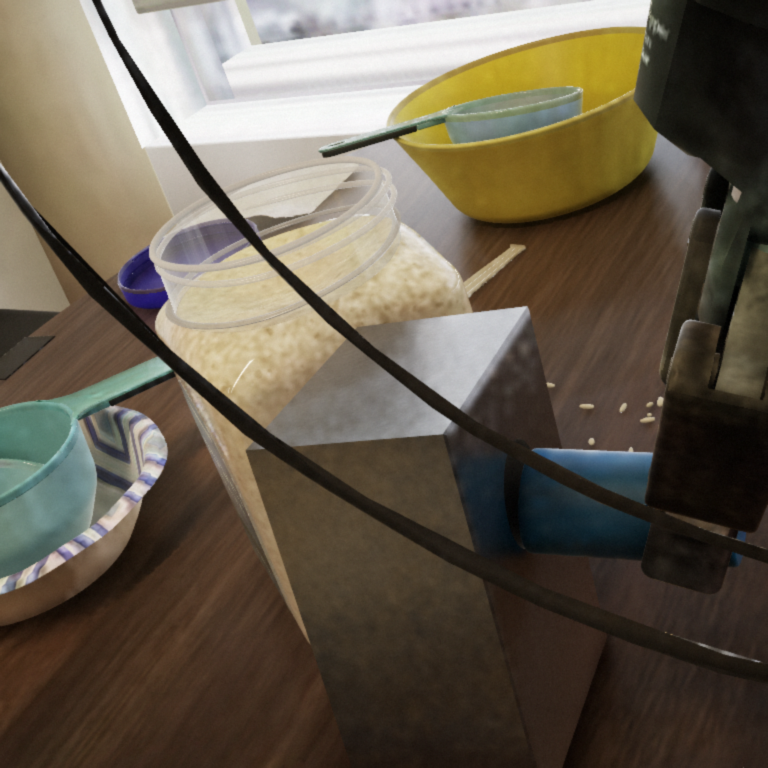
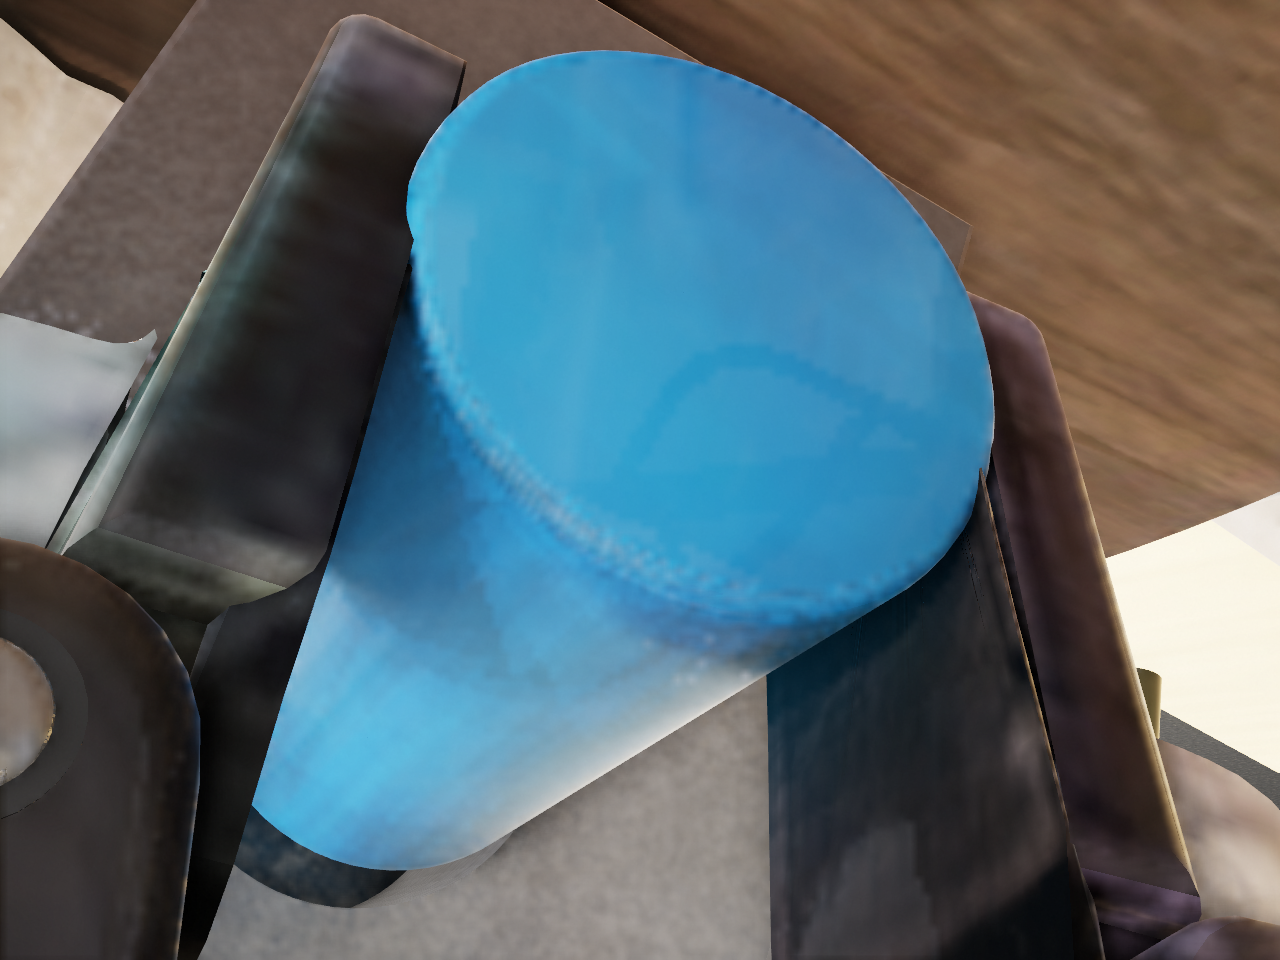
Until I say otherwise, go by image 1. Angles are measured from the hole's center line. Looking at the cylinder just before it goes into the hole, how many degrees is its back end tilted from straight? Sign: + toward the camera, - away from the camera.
-4°

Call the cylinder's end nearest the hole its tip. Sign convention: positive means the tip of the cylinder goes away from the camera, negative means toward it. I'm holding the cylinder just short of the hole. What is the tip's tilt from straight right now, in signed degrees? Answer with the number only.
-4

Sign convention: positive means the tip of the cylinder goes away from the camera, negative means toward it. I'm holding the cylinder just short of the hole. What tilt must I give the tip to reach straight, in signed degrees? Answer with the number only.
4

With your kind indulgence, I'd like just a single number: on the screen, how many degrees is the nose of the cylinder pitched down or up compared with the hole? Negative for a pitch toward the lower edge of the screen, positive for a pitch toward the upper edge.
+7°

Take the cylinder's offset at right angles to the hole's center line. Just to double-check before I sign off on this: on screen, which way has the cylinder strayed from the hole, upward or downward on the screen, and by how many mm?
Downward, 2.1 mm

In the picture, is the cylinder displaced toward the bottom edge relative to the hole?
Yes
